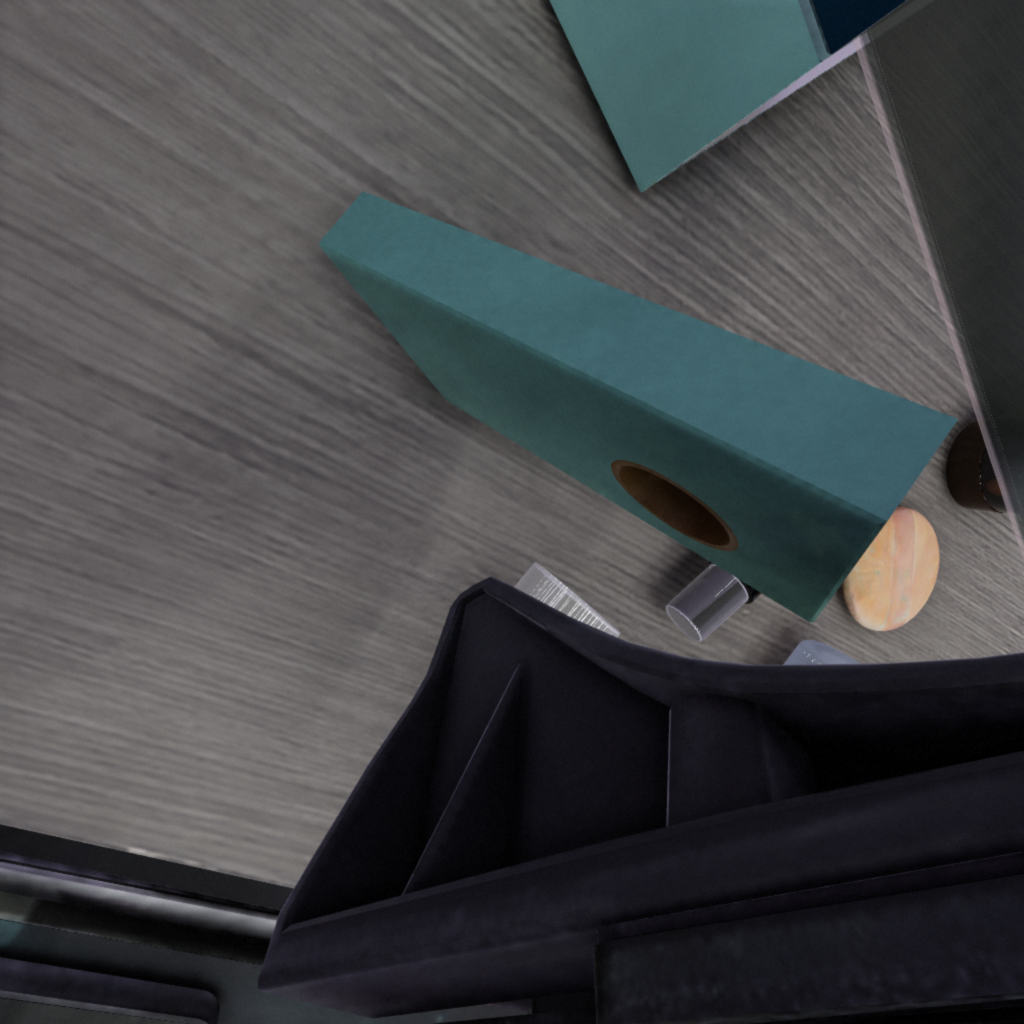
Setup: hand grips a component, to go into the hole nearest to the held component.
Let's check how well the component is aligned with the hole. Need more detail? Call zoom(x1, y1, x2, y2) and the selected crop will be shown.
zoom(480, 390, 820, 730)
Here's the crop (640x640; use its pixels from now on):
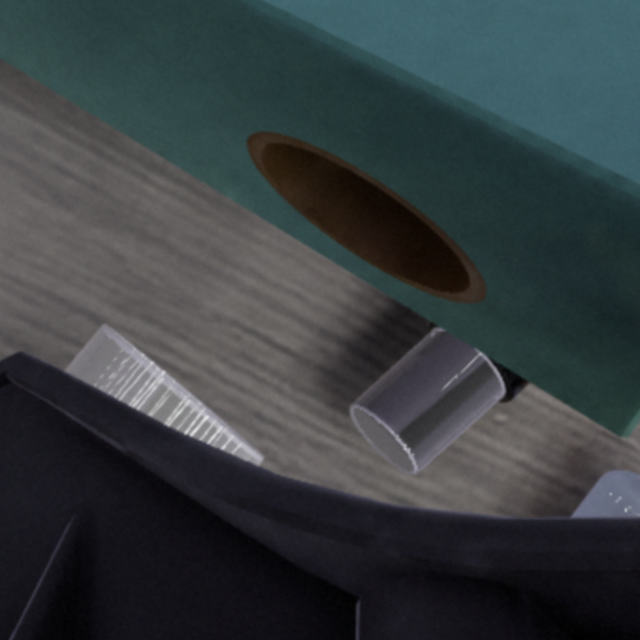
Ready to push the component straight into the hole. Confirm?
Not yet. Tilt the component's back end 2.7 degrees to the right and 3.5 degrees nearer to the camera, pivoting on its leading end. Move the component 4.9 mm to the right and 8.9 mm nearer to the camera. Then slide it straight in.
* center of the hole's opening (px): [360, 219]
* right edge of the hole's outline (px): [464, 291]
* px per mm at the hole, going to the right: 8.6
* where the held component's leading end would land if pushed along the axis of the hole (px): [316, 210]
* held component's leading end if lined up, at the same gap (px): [218, 411]
